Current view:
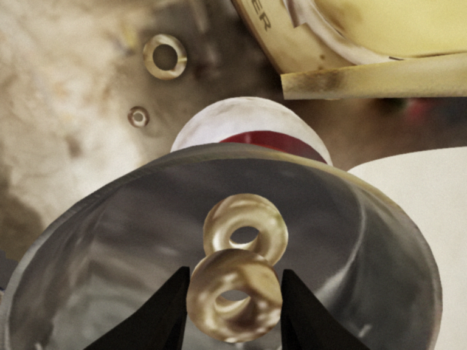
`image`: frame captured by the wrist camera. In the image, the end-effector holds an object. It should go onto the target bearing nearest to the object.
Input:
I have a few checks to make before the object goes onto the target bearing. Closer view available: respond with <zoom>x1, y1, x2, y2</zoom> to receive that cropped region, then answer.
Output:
<zoom>130, 130, 340, 340</zoom>
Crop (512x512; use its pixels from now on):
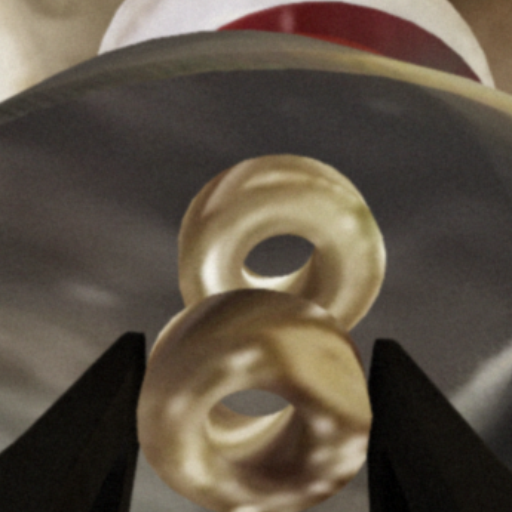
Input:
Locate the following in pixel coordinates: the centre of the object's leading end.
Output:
[255, 381]
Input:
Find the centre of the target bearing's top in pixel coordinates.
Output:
[283, 270]
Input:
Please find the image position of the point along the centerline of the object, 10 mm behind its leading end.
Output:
[253, 428]
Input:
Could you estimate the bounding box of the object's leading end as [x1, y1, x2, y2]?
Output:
[147, 288, 364, 464]
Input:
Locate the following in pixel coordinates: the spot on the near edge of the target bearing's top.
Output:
[265, 178]
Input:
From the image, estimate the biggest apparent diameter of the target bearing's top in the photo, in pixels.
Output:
209
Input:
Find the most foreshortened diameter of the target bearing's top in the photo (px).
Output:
177
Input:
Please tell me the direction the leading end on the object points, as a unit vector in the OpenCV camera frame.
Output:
[0.04, -0.34, 0.94]
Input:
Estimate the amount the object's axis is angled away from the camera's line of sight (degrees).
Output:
40.1
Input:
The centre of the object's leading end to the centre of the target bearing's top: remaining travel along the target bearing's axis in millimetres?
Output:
27.8 mm
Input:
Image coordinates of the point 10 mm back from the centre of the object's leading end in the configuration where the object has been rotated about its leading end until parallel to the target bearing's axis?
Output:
[263, 428]
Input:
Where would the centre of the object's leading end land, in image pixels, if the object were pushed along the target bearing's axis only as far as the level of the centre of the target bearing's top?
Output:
[240, 281]
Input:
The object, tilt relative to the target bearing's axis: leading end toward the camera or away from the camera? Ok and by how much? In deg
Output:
1.6° away
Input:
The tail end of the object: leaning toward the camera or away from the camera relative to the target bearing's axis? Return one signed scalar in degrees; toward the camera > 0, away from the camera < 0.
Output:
1.6
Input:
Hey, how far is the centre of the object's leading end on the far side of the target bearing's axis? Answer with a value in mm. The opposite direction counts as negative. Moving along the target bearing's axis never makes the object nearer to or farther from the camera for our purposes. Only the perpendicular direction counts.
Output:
0.4
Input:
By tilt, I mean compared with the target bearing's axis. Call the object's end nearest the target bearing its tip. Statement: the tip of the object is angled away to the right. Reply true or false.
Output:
true
